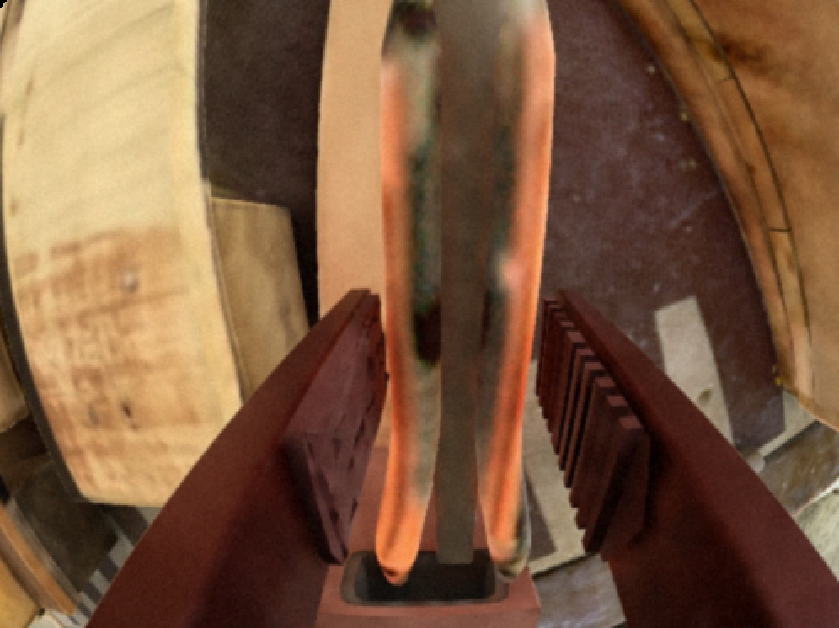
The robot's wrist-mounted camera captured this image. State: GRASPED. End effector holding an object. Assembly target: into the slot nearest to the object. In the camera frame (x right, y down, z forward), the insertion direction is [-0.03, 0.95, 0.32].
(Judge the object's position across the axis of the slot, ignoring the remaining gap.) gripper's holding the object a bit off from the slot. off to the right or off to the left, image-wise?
to the right
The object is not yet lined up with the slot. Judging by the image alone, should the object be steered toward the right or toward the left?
Toward the left
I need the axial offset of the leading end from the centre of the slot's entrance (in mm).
6.3
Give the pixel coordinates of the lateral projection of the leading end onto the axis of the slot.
[424, 563]
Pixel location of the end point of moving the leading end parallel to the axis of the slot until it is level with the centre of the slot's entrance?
[452, 571]
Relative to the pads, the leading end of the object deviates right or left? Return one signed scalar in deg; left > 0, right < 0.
1
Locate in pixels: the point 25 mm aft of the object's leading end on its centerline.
[454, 509]
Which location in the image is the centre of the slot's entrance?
[425, 576]
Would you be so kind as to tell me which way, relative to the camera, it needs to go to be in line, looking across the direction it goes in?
Toward the camera
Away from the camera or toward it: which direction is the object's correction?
Toward the camera.
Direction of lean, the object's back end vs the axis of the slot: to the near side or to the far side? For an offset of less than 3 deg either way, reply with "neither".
near side
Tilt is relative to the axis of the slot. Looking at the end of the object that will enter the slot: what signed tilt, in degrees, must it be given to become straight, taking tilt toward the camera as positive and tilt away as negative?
14°
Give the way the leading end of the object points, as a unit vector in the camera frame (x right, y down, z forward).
[-0.03, 0.84, 0.54]
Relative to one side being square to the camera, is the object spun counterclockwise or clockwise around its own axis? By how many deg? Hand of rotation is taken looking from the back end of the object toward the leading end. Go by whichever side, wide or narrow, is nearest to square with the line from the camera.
3 deg counterclockwise
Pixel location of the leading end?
[453, 558]
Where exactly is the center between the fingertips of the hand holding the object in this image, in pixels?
[463, 343]
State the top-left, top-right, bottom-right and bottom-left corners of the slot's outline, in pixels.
[358, 553], [490, 551], [500, 597], [352, 600]
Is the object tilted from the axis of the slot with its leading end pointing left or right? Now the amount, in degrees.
1 deg right
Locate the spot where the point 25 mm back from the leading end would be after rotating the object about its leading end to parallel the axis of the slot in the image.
[455, 491]
